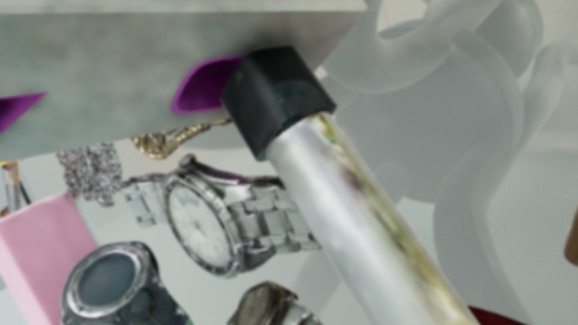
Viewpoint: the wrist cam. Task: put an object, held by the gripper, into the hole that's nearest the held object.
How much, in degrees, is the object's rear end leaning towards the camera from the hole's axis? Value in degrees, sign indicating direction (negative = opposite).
2

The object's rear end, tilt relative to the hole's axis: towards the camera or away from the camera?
Towards
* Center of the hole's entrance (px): (222, 85)
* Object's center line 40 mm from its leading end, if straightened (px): (361, 294)

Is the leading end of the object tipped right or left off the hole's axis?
Left

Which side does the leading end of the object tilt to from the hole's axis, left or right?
Left
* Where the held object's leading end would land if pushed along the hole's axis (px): (255, 69)
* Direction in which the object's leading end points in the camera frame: [-0.54, -0.76, 0.36]
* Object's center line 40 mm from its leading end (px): (391, 276)

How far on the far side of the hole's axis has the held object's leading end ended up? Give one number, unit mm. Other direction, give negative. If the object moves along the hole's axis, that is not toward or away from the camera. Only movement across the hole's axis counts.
-0.7
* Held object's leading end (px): (256, 71)
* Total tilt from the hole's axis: 8°
